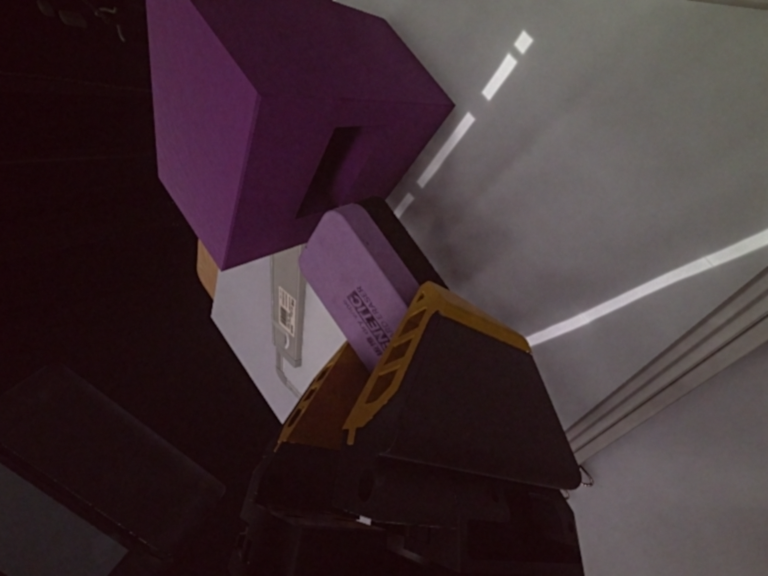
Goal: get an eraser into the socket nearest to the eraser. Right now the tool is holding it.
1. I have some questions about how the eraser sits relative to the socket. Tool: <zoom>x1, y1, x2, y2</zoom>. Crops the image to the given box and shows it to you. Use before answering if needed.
<zoom>160, 50, 520, 410</zoom>
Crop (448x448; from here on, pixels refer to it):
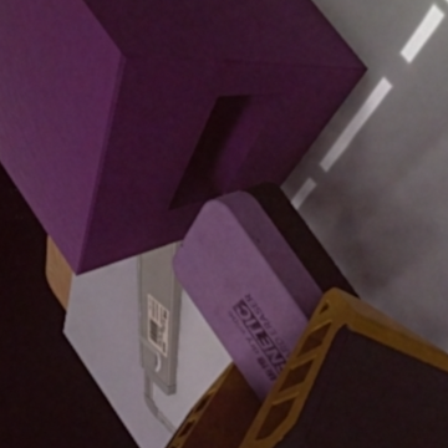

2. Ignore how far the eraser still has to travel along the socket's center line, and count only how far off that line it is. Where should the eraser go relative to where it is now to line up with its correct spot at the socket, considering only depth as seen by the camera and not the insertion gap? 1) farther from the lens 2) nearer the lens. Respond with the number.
2

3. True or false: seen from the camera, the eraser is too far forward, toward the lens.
False

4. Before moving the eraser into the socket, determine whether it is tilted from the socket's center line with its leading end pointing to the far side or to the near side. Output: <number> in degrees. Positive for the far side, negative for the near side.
-2.6

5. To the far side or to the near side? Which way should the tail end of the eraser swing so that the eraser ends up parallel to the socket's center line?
near side

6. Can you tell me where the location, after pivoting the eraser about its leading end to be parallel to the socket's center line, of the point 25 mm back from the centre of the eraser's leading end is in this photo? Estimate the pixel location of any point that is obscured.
x=251, y=271

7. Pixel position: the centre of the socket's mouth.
x=220, y=156

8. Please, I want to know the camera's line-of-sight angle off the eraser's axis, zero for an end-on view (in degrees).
71.5°

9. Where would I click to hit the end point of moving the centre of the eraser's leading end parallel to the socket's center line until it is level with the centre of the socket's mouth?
x=195, y=194

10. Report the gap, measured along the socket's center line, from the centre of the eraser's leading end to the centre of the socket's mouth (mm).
12 mm

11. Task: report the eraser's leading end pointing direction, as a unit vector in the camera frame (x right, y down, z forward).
[-0.58, -0.81, 0.06]

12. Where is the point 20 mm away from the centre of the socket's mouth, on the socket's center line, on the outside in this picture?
x=253, y=200

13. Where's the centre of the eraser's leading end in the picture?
x=213, y=219

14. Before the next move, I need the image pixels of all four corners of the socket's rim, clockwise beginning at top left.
x=218, y=95, x=283, y=93, x=222, y=196, x=167, y=210
